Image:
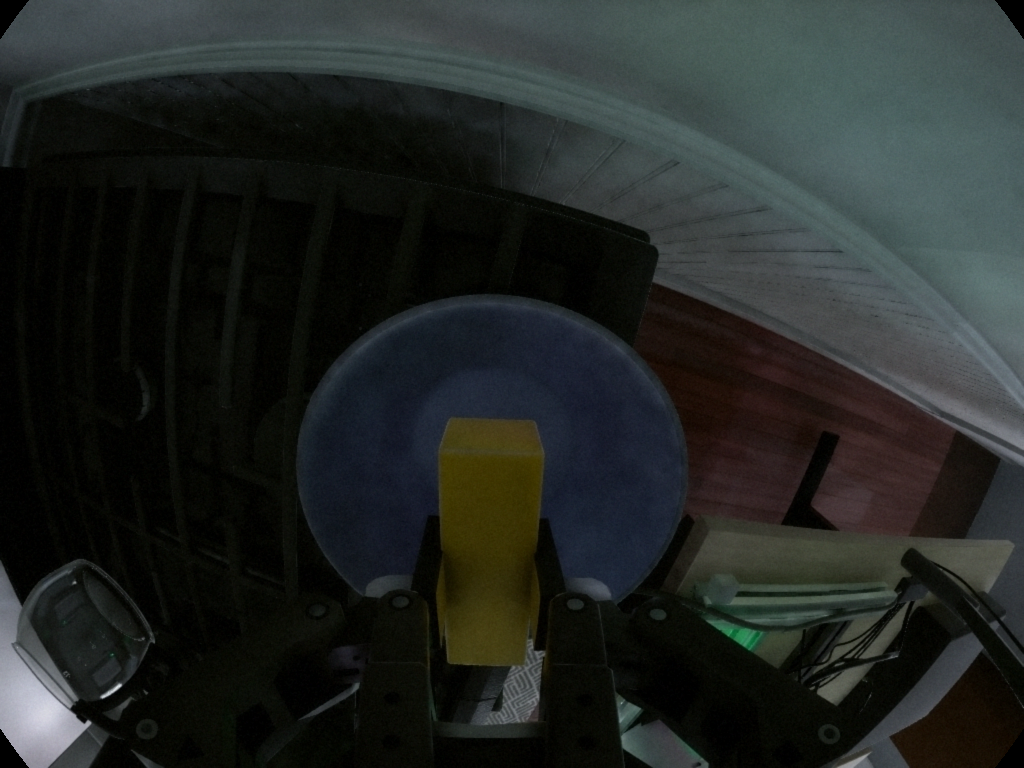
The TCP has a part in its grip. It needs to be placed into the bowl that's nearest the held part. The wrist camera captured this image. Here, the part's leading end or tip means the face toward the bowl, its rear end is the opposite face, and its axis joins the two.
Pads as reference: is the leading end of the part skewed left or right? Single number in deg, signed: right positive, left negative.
1
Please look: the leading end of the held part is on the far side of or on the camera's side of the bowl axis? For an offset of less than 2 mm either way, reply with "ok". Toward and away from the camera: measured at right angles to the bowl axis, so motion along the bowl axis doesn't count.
Camera's side
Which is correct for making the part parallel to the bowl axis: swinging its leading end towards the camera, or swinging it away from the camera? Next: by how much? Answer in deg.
Towards, 1°
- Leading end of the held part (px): (489, 531)
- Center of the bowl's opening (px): (489, 507)
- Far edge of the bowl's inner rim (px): (485, 638)
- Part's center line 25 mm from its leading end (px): (487, 576)
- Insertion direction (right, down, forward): [-0.03, -0.26, 0.97]
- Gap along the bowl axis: 0.0298 m
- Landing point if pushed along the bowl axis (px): (490, 489)
